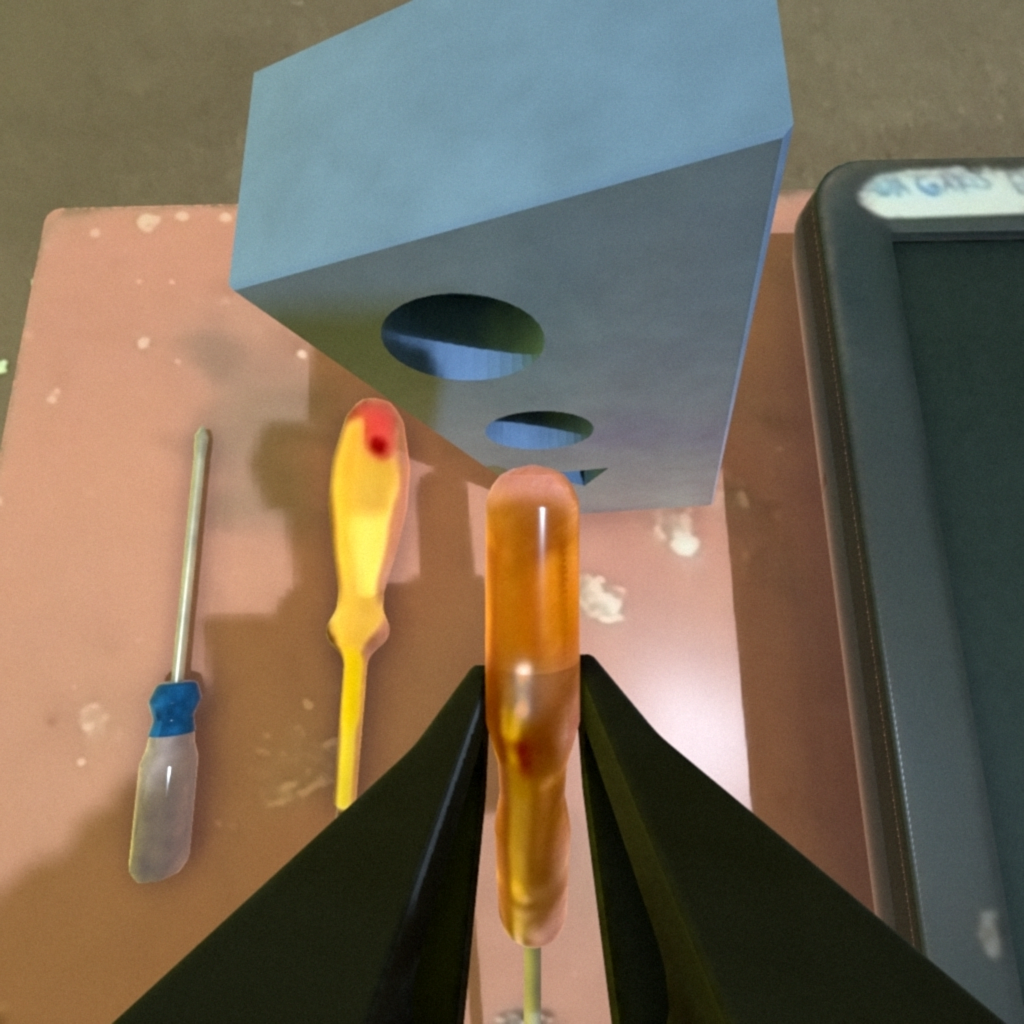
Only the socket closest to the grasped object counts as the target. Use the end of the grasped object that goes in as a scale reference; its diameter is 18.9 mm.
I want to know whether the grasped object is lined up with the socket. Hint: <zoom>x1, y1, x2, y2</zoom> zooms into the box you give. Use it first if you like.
<zoom>290, 360, 790, 860</zoom>
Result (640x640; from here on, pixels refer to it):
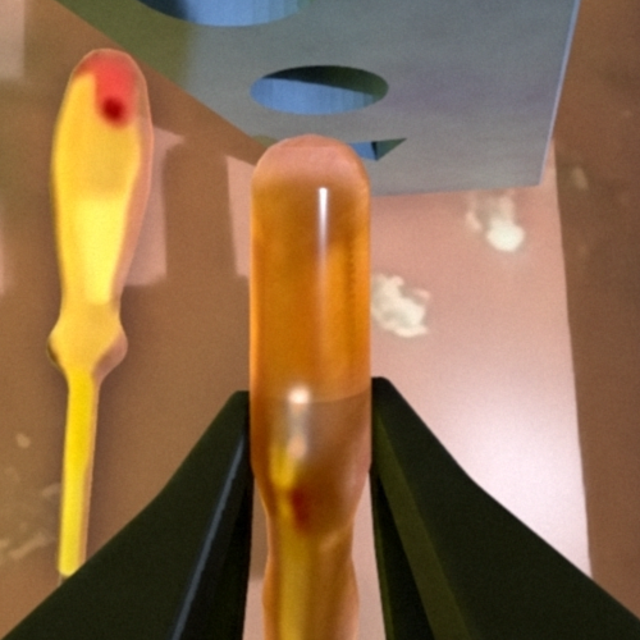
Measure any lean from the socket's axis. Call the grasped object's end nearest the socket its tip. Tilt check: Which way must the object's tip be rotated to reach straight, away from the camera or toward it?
The tip must be rotated 15.6° away from the camera.
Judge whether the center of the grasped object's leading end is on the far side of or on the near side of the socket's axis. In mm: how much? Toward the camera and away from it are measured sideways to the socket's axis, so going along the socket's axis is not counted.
near side, 2.4 mm
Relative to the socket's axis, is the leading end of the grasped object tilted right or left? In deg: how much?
right, 0.8°
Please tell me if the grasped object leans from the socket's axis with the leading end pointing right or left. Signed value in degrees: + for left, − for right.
-0.8
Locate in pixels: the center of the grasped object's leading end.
[310, 134]
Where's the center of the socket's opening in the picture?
[318, 92]
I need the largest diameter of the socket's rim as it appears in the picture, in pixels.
139 px
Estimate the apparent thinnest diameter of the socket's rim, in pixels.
49 px
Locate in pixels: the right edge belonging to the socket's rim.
[388, 90]
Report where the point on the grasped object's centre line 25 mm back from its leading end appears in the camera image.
[310, 291]
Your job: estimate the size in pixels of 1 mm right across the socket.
6.2
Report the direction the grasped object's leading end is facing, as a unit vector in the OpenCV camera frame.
[0.00, -1.00, -0.08]
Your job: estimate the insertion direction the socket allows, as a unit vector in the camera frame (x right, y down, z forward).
[0.00, -0.98, 0.19]
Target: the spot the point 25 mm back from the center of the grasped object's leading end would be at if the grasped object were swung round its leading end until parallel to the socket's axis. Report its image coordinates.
[312, 295]
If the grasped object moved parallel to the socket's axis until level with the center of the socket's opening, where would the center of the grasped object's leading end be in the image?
[309, 87]
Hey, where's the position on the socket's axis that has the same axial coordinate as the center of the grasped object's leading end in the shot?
[319, 138]
